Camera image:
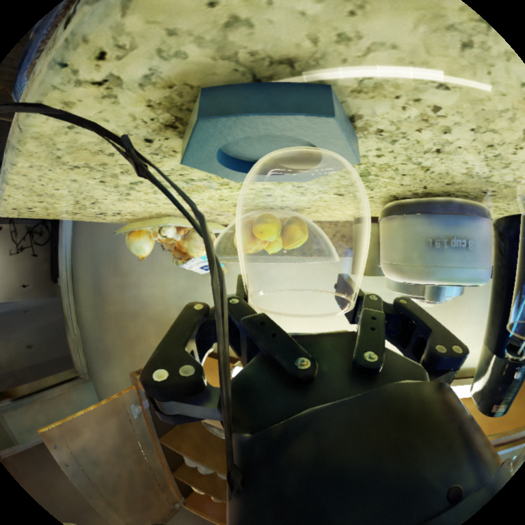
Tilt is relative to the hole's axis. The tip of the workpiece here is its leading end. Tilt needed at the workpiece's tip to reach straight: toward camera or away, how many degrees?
Away, 2°

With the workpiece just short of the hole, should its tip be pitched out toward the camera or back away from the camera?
Back away from the camera

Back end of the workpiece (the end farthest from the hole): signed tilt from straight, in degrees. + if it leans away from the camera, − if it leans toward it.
2°

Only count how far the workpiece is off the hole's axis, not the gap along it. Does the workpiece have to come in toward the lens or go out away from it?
out

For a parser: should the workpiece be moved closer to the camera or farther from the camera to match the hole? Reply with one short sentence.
It should be moved farther from the camera.

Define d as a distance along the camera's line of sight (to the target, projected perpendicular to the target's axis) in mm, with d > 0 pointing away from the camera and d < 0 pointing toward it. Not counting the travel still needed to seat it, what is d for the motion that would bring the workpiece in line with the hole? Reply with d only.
5

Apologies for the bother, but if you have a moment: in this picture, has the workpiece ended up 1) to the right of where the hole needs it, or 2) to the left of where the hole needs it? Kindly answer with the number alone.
1

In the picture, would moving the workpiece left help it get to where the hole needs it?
Yes

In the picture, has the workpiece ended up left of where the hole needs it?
No
